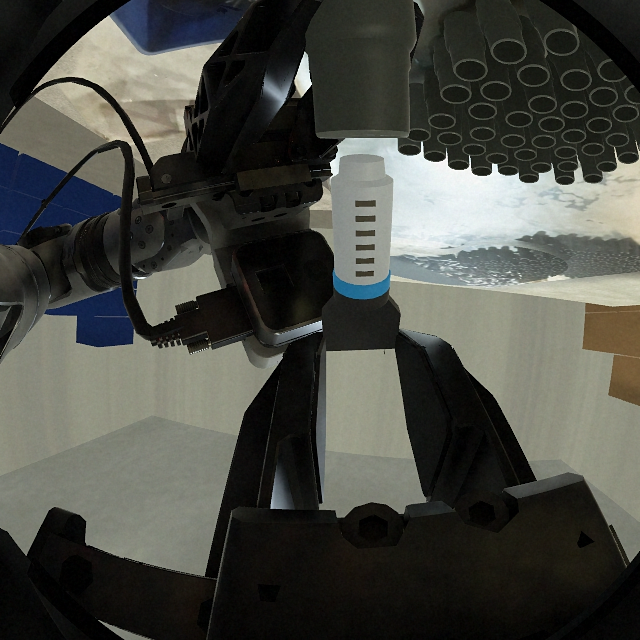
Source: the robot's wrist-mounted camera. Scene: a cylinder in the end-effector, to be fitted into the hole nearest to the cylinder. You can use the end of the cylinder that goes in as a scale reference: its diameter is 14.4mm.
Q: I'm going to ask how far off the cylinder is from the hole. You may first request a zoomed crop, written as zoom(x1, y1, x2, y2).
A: zoom(160, 100, 480, 420)
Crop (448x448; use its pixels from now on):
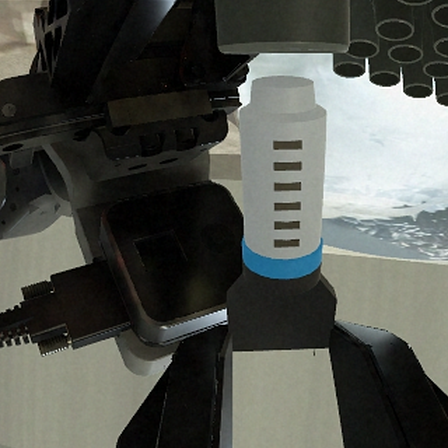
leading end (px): [282, 81]
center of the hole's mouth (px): [283, 50]
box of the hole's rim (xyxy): [226, 48, 341, 53]
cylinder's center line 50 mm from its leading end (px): [280, 317]
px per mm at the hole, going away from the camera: 0.2
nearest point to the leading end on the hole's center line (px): [285, 81]
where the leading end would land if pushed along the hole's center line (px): [281, 50]
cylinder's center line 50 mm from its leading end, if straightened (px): [284, 342]
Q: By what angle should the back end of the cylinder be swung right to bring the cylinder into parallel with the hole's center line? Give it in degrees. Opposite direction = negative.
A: 1.1
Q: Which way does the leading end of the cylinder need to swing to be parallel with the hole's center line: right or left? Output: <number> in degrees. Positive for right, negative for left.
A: -1.1
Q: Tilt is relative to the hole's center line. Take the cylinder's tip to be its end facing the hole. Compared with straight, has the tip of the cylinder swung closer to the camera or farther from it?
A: closer
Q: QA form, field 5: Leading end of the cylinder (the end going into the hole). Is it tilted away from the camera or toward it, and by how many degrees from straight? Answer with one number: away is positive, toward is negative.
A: -9.8°
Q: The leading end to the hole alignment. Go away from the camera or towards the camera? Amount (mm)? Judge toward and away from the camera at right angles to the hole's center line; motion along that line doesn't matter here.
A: Hard to tell from this view: somewhere between 17.0 mm towards and 13.0 mm away. A closer look or another angle would help.
